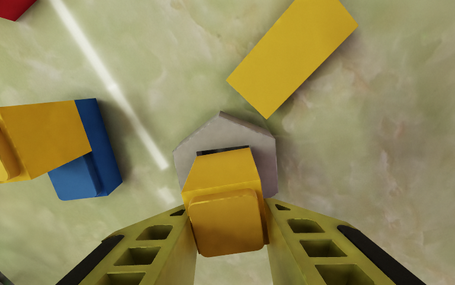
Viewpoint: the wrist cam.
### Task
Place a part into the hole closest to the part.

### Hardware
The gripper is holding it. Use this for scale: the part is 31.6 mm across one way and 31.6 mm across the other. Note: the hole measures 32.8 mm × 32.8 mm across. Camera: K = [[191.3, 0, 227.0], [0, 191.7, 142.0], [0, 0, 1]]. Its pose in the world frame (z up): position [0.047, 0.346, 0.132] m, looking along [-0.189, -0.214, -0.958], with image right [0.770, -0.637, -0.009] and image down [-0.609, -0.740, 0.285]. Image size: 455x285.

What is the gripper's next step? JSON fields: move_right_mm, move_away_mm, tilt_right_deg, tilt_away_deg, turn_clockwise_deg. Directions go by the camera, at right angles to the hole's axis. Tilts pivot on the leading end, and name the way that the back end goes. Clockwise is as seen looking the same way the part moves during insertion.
{"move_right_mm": -0.4, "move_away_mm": -0.3, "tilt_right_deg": -1, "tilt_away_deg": -1, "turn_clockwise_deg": 3}

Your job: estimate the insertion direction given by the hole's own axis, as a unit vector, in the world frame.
[0.00, 0.00, -1.00]

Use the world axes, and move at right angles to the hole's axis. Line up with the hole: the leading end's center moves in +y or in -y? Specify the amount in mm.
+y, 0.5 mm

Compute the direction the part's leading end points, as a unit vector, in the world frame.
[0.00, 0.02, -1.00]

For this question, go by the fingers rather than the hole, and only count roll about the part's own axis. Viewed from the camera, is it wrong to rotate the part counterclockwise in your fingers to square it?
Yes

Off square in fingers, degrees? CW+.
-7°

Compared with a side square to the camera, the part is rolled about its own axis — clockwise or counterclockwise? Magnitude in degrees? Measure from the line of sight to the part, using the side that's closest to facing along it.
Counterclockwise, 10°

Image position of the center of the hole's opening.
(226, 173)

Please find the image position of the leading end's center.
(227, 176)

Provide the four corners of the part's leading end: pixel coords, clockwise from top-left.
(195, 156), (249, 147), (256, 194), (207, 202)

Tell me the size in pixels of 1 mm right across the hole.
1.6

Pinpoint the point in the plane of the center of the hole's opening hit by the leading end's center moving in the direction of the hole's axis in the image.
(227, 173)

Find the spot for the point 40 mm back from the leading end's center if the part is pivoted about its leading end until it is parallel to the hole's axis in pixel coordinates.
(226, 221)
